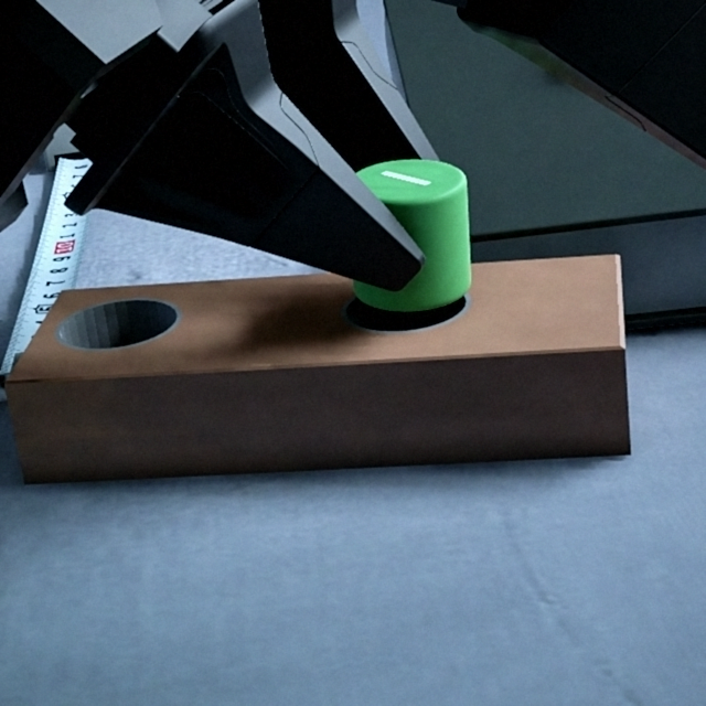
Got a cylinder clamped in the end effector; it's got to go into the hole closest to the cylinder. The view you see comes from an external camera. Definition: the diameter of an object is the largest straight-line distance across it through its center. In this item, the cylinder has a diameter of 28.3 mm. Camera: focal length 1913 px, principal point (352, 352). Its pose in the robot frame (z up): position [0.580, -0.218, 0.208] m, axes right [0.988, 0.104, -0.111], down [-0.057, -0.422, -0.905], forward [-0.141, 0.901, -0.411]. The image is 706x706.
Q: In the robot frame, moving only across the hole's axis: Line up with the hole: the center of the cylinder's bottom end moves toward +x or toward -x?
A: -x

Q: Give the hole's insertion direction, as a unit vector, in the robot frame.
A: [0.00, 0.00, -1.00]

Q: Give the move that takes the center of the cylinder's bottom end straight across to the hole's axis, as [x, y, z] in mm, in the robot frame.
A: [-1.7, -2.6, 0.0]

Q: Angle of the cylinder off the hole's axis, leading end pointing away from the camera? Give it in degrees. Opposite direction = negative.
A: 1

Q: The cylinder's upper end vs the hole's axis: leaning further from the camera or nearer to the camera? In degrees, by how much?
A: 1° nearer

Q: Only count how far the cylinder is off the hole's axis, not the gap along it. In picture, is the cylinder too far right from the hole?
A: Yes

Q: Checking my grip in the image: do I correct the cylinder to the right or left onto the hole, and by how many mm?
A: Left, 2 mm

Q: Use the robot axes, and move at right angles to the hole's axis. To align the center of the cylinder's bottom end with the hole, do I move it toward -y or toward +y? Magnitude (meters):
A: 0.003 m -y

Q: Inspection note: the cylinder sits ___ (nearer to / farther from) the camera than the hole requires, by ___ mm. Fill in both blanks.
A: Farther from, 2 mm

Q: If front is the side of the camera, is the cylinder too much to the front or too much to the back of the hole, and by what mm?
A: Too much to the back, 2 mm.

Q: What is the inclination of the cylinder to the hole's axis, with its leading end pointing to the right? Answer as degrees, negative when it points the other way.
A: -2

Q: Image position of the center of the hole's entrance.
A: (405, 306)

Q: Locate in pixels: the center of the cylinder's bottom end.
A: (412, 289)

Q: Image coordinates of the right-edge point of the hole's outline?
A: (466, 299)

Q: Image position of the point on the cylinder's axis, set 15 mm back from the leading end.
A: (408, 231)

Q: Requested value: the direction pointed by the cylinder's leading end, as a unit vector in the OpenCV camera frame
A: [0.07, 0.90, 0.43]

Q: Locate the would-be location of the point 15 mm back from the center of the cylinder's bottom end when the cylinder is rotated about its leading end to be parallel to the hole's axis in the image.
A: (406, 231)

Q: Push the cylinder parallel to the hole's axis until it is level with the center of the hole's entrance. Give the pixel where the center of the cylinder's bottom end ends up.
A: (413, 301)
